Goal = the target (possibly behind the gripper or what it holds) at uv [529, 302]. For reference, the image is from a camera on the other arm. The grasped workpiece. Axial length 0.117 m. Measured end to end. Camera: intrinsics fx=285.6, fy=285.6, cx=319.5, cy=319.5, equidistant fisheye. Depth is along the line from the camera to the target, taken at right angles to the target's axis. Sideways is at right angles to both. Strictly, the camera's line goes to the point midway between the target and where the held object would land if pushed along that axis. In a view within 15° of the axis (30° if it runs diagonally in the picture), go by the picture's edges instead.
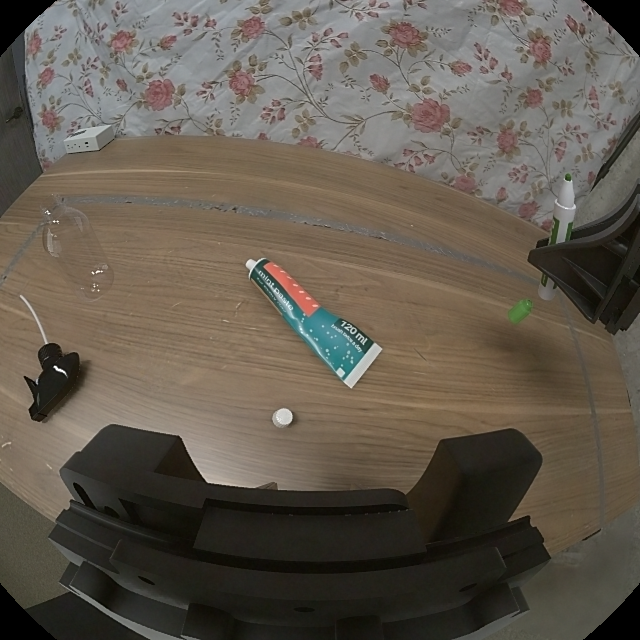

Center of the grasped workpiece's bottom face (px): (545, 294)
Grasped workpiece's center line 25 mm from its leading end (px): (551, 273)
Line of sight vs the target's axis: 61°
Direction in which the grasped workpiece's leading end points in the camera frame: [0.31, 0.67, 0.68]
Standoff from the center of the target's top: 23 mm
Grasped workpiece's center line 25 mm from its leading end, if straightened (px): (563, 278)
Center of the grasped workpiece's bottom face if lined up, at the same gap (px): (544, 289)

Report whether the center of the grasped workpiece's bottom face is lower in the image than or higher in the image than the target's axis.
Lower

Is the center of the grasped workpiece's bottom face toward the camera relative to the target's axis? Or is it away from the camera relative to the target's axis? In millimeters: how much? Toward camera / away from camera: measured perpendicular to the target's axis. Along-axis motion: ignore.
4 mm toward

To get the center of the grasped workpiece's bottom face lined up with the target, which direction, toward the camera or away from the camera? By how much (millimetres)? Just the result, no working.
4 mm away

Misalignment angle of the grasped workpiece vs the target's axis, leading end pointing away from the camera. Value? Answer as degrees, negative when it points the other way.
19

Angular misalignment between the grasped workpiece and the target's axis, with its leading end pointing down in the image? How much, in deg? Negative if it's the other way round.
24
